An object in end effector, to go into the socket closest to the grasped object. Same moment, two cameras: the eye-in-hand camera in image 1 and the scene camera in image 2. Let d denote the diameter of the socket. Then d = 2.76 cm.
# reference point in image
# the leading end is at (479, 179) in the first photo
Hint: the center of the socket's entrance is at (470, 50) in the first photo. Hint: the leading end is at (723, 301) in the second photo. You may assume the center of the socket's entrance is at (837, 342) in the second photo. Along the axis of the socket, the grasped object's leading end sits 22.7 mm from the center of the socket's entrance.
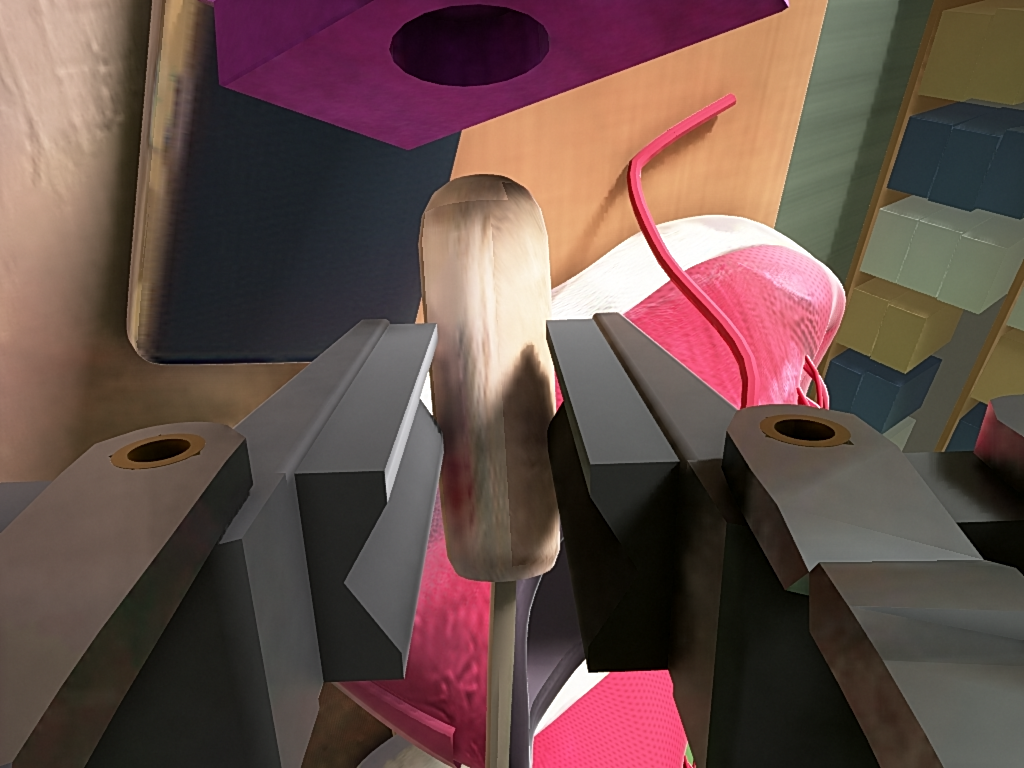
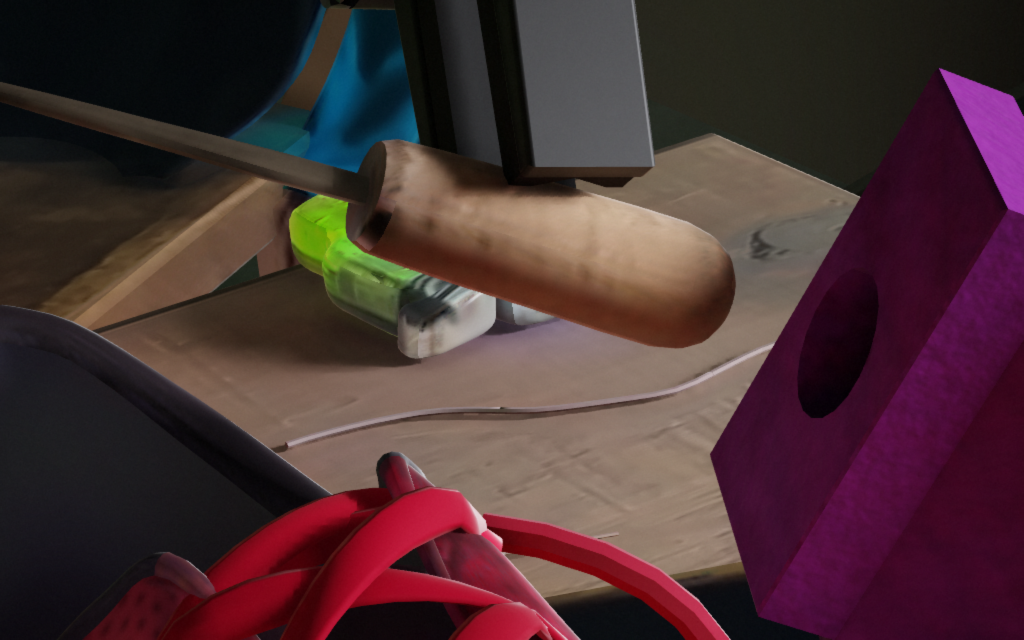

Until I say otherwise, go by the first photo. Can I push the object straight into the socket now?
Yes. It's lined up and straight, so slide it straight in.
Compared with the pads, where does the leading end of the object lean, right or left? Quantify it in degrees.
2 degrees left
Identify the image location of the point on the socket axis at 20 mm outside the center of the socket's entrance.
(478, 164)
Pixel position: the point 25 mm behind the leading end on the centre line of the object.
(488, 324)
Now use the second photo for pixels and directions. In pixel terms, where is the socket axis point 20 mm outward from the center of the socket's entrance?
(737, 308)
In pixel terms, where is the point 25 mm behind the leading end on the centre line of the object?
(594, 261)
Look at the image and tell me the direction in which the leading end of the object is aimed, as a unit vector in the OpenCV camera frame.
[0.90, 0.27, 0.33]
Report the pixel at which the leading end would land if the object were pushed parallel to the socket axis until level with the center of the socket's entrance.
(837, 340)
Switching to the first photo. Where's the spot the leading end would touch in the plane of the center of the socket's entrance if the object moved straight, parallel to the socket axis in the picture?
(470, 48)
